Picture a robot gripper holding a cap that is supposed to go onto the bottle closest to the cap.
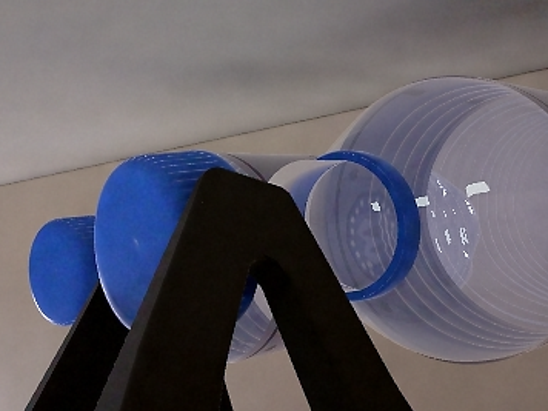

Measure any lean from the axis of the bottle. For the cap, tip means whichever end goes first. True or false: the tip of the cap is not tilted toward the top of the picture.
False
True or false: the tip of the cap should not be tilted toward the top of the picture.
True
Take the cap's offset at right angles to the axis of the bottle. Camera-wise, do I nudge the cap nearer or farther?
nearer
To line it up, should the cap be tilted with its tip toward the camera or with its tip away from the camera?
Tilt it 8° with its tip away from the camera.
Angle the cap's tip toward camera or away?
away
